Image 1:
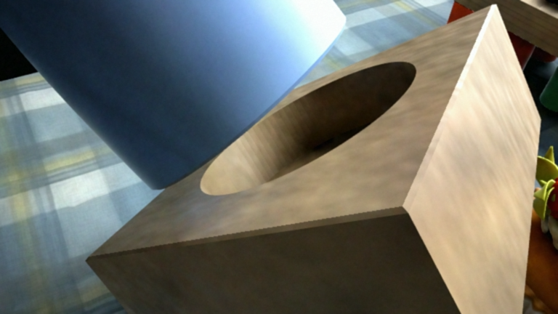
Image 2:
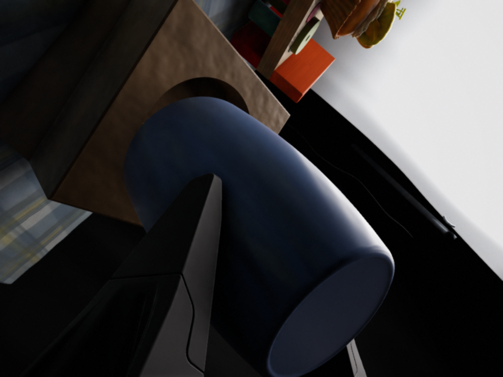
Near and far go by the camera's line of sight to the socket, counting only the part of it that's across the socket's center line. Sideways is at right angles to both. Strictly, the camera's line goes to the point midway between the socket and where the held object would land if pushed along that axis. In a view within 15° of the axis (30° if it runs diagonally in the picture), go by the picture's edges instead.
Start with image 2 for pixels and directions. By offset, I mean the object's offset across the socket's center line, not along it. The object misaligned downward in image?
Yes
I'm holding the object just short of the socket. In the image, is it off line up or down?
down
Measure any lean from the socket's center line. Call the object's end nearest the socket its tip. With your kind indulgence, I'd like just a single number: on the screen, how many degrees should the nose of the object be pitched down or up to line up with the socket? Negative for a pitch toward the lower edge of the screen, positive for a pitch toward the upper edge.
-7°
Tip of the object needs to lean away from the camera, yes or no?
No
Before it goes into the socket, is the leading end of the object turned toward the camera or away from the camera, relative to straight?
away
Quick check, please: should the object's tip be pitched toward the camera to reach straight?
Yes
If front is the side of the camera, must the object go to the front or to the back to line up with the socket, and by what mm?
To the back, 6 mm.
